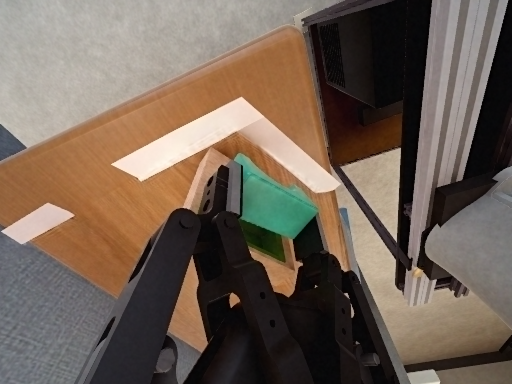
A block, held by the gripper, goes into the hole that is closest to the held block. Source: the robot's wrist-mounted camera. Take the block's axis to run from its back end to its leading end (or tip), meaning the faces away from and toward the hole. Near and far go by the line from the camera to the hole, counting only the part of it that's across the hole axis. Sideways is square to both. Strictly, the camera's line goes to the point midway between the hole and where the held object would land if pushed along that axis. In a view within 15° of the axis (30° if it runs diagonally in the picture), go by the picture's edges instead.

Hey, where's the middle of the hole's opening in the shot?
(245, 224)
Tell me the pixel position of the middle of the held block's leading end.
(255, 214)
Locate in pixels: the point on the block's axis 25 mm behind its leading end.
(276, 186)
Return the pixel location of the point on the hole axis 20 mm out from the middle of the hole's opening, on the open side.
(262, 207)
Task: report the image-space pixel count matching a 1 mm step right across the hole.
1.3
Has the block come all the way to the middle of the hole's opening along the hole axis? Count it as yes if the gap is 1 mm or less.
No
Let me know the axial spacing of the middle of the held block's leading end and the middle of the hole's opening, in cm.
1.48 cm
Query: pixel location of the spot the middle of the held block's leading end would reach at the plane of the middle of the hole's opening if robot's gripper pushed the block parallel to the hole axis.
(242, 226)
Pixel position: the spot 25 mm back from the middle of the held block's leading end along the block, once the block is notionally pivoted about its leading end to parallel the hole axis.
(278, 190)
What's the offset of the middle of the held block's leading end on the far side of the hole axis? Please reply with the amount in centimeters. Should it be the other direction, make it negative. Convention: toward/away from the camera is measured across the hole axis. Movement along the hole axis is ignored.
-0.42
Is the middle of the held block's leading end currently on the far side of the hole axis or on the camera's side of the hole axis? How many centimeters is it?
Camera's side, 0.42 cm
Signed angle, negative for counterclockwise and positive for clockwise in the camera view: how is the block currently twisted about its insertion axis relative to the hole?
-9°
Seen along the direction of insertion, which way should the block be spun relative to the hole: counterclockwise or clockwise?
It should be spun clockwise.
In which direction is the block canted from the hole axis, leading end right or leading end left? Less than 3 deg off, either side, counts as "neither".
Right
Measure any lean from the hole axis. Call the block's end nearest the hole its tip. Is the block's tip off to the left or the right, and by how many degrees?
The right, 6°
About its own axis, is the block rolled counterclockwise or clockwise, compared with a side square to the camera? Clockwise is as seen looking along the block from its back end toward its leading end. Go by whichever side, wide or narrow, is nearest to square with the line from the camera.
Counterclockwise
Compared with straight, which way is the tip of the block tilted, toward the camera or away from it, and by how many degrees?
Toward the camera, 8°
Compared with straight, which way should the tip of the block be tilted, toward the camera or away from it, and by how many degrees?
Away from the camera, 8°
